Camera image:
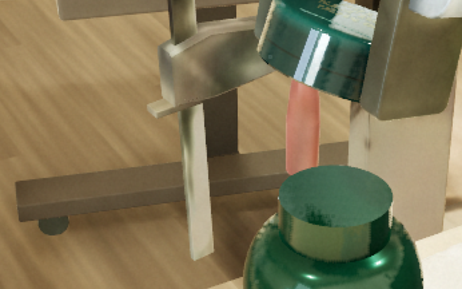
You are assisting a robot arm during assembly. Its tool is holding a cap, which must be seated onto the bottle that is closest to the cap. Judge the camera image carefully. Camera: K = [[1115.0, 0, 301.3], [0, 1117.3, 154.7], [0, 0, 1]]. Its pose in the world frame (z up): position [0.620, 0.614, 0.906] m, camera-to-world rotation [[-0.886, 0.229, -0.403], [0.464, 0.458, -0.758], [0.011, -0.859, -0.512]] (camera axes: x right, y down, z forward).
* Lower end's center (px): (335, 74)
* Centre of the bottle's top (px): (335, 194)
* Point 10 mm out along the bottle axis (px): (336, 162)
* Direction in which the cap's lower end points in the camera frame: [-0.30, 0.90, 0.32]
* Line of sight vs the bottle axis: 57°
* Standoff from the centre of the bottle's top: 39.6 mm
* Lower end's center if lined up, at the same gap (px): (340, 59)
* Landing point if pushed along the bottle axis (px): (331, 211)
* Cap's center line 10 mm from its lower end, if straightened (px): (336, 36)
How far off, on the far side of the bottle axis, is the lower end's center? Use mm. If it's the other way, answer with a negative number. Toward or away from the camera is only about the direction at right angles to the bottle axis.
-8.1
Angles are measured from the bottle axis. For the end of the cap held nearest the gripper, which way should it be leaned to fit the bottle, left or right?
left
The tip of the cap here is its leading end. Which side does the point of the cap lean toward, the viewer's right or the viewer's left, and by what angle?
The viewer's left, 16°
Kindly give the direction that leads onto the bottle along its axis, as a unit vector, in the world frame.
[0.00, 0.00, -1.00]
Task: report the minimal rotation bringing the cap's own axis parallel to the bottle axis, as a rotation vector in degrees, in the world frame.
[-2, 20, 0]
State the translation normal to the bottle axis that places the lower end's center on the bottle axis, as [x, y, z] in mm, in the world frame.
[-4.9, -6.5, 0.0]
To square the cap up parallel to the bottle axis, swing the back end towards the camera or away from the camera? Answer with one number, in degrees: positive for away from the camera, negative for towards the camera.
-12
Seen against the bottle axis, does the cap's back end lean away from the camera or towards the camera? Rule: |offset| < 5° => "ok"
Away
